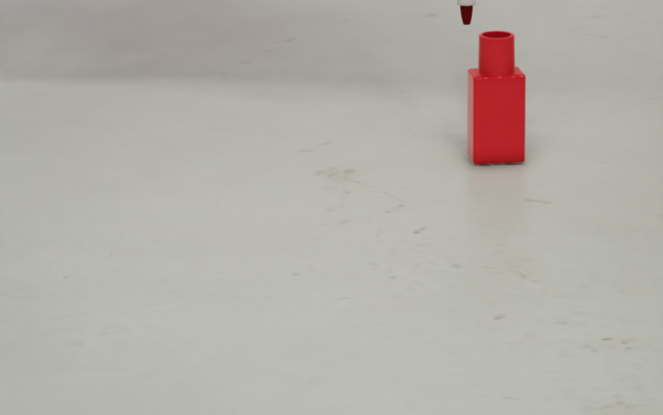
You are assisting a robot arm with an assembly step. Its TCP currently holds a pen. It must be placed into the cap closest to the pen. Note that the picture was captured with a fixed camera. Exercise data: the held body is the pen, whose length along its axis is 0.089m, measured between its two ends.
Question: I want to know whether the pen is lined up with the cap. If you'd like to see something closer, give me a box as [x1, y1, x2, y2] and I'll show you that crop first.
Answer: [390, 0, 540, 150]
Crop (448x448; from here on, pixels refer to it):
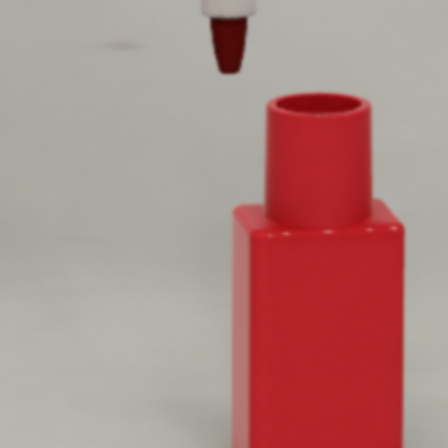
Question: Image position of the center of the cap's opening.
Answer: [318, 103]
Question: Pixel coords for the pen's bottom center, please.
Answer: [229, 73]
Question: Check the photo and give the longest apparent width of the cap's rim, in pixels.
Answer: 86
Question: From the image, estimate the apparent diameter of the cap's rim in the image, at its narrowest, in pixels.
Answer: 19
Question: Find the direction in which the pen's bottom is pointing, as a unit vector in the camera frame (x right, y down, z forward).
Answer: [0.03, 0.96, 0.28]
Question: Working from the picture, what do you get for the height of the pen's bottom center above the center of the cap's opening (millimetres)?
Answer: 3.7
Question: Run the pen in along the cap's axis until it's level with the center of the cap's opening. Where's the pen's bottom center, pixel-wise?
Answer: [229, 115]
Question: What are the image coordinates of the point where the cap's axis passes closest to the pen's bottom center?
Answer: [318, 62]
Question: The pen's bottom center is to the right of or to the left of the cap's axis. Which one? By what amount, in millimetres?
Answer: 7.7 mm left
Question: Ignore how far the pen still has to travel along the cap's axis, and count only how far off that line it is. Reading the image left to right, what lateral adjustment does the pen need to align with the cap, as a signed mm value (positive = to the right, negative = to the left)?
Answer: +7.7 mm
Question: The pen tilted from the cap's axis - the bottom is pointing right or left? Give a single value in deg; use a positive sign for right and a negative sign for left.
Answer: 1
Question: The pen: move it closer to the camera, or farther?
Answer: Farther
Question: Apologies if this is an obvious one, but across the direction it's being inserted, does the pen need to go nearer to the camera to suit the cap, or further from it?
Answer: further
